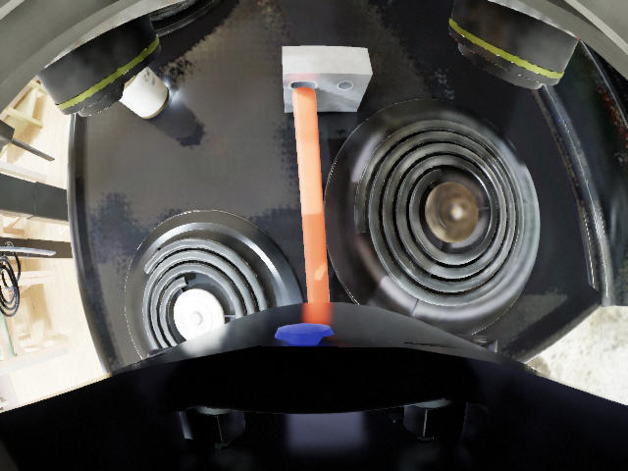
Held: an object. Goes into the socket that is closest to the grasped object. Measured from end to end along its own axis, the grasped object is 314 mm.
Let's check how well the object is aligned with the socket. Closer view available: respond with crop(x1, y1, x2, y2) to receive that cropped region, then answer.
crop(250, 70, 350, 170)
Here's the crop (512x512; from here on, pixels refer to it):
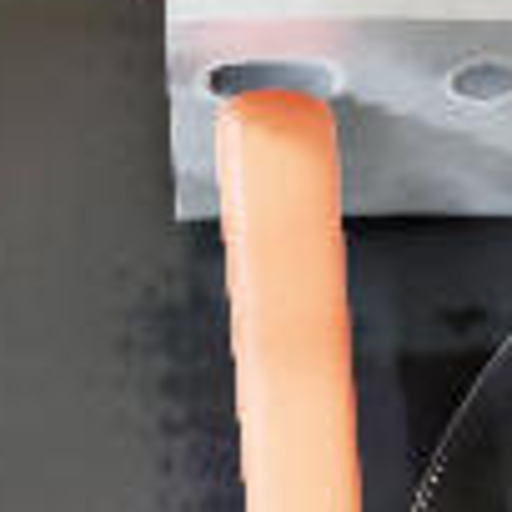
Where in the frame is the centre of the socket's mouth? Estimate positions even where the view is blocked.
(270, 81)
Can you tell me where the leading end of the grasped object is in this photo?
(272, 97)
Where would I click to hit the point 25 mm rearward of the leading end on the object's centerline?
(283, 241)
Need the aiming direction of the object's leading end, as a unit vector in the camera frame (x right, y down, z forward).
[-0.07, -0.99, 0.09]
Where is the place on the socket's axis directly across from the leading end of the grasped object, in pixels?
(271, 89)
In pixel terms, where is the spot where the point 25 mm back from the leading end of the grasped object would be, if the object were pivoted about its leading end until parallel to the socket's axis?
(281, 243)
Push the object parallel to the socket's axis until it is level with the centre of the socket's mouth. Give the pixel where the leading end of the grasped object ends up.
(272, 89)
